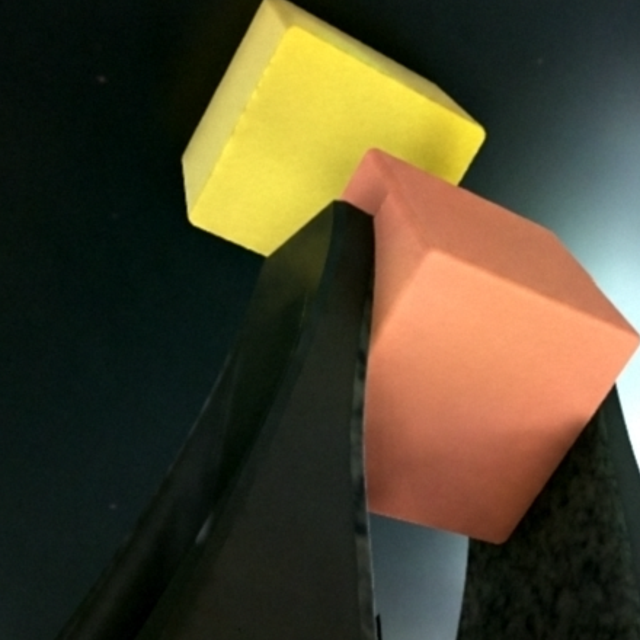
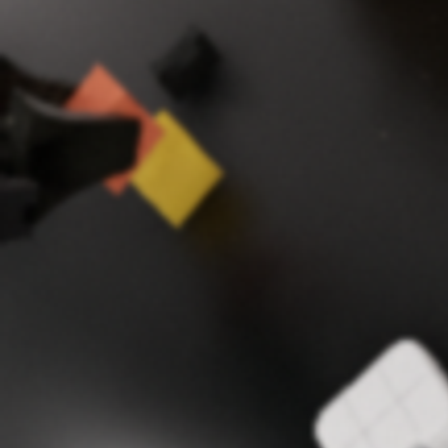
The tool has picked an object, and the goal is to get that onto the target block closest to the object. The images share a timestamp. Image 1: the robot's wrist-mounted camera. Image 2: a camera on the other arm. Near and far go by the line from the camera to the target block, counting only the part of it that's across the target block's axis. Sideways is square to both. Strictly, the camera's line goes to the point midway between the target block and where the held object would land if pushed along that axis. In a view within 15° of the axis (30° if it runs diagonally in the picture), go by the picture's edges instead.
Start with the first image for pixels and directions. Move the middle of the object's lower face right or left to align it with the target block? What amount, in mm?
left, 0.4 mm

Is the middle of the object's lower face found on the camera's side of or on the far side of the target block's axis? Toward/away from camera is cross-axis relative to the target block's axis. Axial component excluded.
far side

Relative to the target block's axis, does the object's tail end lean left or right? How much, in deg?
0°

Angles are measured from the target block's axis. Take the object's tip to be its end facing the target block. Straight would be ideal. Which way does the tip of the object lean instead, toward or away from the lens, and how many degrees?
Toward the lens, 6°

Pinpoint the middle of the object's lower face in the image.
(407, 288)

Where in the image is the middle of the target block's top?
(341, 175)

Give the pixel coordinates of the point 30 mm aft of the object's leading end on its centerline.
(471, 403)

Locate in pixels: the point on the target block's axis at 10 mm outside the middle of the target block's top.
(353, 195)

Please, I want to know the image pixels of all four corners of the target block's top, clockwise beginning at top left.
(290, 18), (491, 130), (386, 309), (183, 222)

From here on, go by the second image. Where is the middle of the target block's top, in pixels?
(151, 149)

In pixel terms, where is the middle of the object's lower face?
(128, 148)

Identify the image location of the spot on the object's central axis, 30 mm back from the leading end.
(90, 113)

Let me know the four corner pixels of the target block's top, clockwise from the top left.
(162, 108), (189, 134), (140, 192), (115, 163)

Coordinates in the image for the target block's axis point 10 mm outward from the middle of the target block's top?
(139, 136)

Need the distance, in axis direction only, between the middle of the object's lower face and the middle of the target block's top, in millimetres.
17.4 mm

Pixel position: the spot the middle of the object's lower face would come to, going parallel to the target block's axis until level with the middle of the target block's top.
(149, 170)

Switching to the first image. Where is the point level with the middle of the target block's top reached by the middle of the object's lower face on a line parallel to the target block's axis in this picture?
(384, 246)
